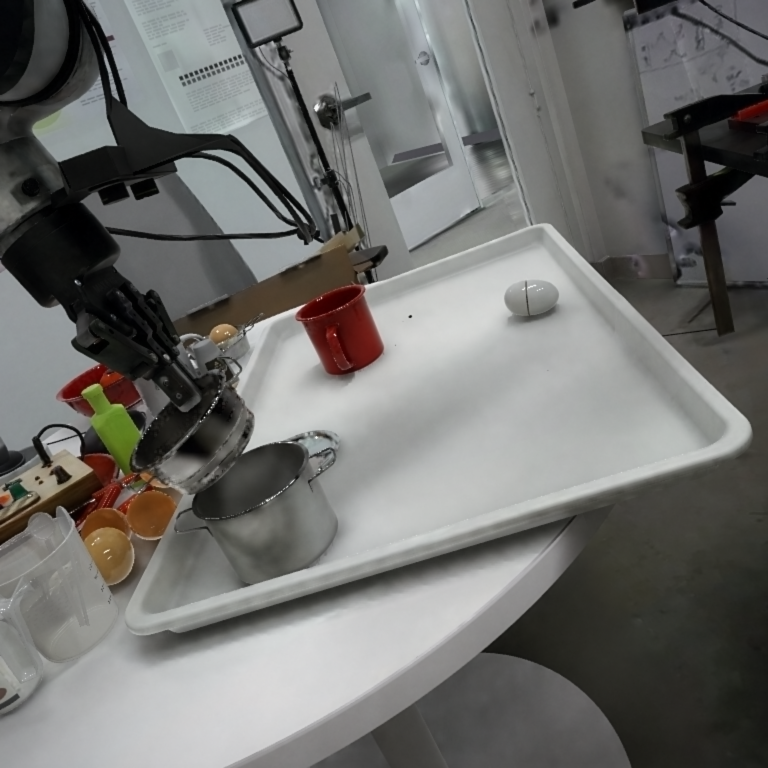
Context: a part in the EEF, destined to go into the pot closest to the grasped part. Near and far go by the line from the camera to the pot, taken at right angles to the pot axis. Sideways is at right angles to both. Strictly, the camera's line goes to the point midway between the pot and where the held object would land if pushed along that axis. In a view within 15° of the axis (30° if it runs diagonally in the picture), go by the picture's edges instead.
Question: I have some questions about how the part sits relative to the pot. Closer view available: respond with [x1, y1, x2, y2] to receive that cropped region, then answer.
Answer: [150, 370, 390, 610]
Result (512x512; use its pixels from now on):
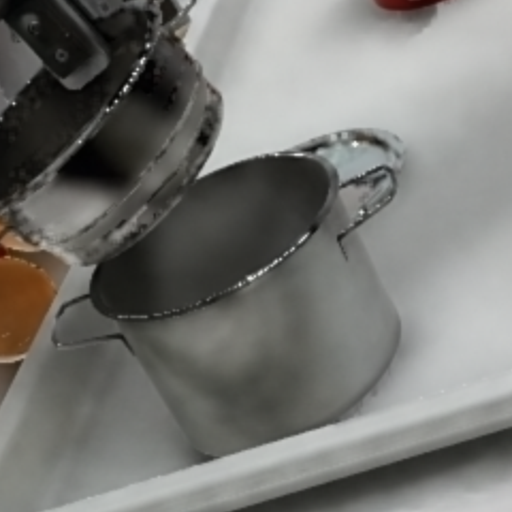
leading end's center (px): [147, 177]
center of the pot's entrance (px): [213, 229]
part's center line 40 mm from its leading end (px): [65, 111]
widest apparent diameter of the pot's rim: 259 px
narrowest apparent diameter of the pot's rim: 105 px
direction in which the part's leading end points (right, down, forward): [0.62, 0.64, 0.45]
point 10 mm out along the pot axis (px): [201, 206]
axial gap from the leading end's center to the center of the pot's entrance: 16.8 mm
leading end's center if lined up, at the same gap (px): [192, 191]
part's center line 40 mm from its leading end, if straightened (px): [96, 87]
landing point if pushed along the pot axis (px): [167, 214]
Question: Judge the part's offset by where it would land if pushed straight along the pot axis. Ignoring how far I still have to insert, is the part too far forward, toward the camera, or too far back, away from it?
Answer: It's too far back.
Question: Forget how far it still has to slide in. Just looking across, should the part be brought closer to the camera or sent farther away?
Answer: closer
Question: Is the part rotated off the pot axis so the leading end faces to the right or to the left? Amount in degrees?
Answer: right, 19°
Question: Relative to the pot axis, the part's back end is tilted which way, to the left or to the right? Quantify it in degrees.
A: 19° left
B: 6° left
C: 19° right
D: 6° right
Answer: A
